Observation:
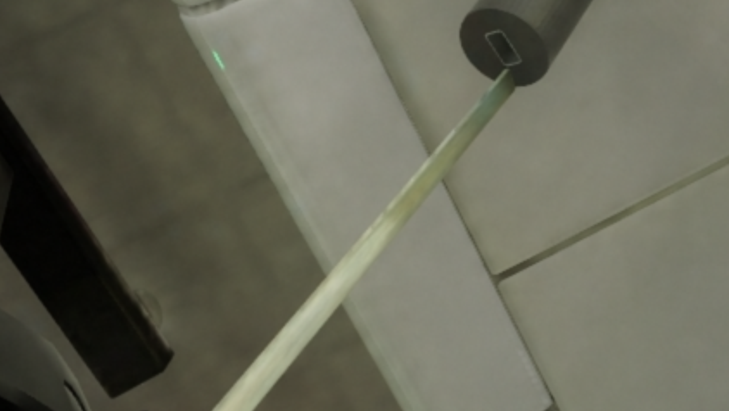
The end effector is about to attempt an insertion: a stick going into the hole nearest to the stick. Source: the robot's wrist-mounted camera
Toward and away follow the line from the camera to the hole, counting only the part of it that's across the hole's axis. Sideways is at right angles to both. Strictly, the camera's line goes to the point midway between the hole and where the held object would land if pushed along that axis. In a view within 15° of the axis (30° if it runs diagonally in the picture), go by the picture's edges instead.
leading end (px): [510, 79]
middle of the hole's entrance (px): [503, 48]
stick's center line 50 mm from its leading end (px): [405, 203]
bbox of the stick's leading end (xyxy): [504, 68, 516, 90]
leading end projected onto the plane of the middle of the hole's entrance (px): [512, 75]
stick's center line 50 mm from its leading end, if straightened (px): [397, 248]
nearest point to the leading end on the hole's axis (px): [500, 52]
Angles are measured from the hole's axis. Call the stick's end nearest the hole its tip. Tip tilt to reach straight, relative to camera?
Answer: 12.6° toward the camera.
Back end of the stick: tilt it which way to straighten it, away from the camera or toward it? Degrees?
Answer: Away from the camera, 12.6°
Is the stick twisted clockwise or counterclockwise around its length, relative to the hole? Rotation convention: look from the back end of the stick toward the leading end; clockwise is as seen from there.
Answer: clockwise
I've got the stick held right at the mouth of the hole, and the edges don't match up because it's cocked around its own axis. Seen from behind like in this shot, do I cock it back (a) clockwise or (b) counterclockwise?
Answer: b
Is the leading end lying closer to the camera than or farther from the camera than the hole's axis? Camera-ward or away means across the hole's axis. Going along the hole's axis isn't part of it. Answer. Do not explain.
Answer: farther
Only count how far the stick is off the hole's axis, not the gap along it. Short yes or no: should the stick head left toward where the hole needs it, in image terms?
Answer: Yes
